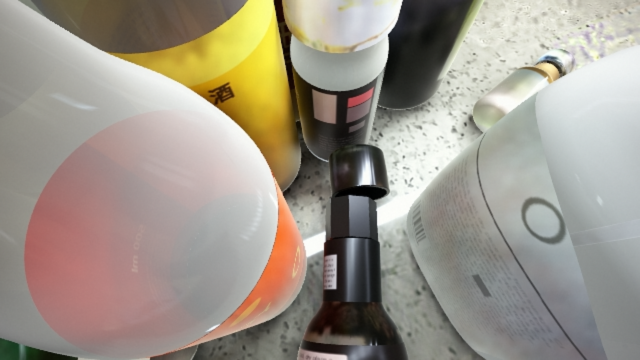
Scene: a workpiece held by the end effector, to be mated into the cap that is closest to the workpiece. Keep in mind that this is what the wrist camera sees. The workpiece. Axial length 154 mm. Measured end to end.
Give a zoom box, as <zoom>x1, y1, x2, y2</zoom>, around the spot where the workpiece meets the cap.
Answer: <zoom>220, 110, 470, 360</zoom>
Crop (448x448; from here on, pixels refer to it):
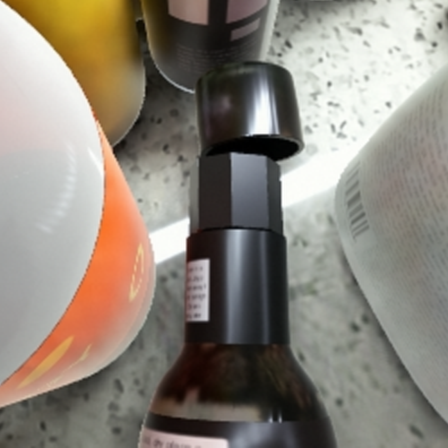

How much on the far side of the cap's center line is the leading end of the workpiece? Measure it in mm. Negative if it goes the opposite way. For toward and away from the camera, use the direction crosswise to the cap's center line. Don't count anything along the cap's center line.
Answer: -2.1

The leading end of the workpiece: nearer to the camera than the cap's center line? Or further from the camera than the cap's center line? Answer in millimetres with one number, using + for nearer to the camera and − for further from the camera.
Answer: 2.1

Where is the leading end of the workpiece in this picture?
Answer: (234, 166)

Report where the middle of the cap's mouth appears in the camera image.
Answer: (252, 152)

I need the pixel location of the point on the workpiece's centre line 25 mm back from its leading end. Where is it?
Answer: (235, 247)

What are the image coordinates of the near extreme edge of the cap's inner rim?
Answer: (251, 138)

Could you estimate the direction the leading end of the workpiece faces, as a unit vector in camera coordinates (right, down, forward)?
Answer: [0.02, -0.93, 0.35]

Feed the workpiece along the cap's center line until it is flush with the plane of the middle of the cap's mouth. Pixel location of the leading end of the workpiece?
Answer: (232, 152)

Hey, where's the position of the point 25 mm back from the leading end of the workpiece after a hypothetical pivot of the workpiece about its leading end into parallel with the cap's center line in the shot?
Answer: (242, 247)
